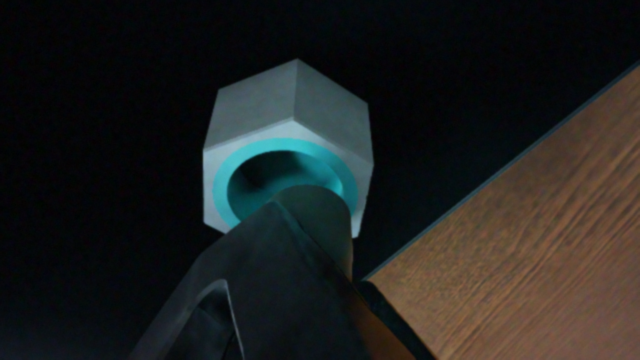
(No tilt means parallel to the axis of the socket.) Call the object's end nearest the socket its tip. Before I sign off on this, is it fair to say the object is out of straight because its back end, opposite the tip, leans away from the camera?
No

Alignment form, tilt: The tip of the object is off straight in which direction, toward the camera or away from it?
The tip is off straight by 4.8° away from the camera.

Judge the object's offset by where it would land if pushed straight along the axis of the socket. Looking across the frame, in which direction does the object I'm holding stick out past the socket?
To the right.
